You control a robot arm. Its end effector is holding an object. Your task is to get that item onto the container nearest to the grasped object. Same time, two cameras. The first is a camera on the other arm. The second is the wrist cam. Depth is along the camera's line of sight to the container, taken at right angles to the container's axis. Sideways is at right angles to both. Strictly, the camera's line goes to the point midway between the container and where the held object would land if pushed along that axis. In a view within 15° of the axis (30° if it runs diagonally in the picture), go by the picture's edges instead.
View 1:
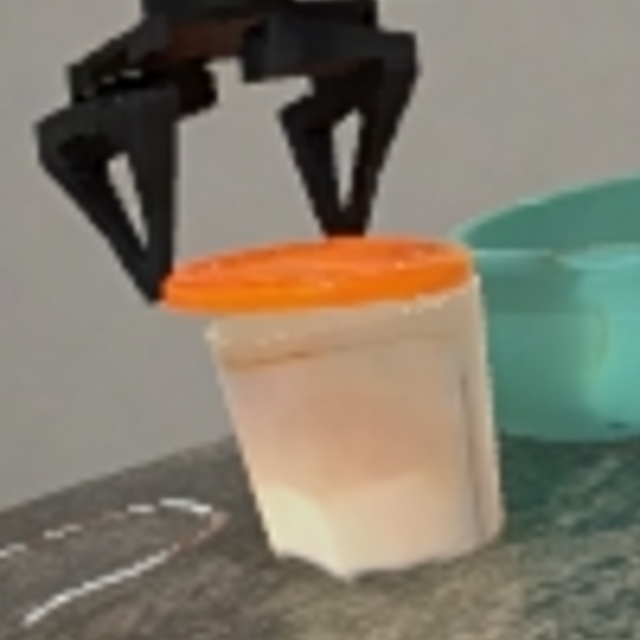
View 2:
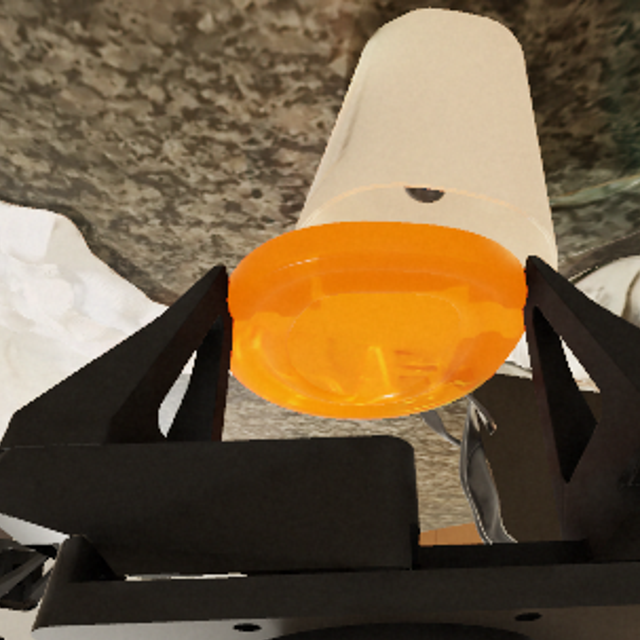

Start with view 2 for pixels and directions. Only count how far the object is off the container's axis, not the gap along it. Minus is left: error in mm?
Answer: -13 mm
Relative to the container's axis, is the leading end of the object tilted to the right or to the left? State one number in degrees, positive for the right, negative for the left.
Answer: -7
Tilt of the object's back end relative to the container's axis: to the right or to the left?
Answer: Right
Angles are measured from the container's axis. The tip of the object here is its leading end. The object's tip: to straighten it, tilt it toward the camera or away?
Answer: Away, by 4°.
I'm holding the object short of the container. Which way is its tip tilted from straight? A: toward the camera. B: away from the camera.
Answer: A
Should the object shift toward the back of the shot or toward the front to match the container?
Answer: Toward the front
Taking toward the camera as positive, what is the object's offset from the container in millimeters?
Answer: -4 mm
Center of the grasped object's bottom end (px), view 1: (315, 286)
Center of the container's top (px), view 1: (341, 303)
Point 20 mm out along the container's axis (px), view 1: (333, 252)
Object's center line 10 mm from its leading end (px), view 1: (315, 259)
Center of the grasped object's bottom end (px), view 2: (367, 335)
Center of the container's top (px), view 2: (406, 307)
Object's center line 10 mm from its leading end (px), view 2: (367, 360)
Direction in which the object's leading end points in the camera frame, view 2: [-0.03, -0.90, 0.44]
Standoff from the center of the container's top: 11 mm
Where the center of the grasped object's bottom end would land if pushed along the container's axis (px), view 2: (370, 310)
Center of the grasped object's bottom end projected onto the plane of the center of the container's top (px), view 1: (319, 313)
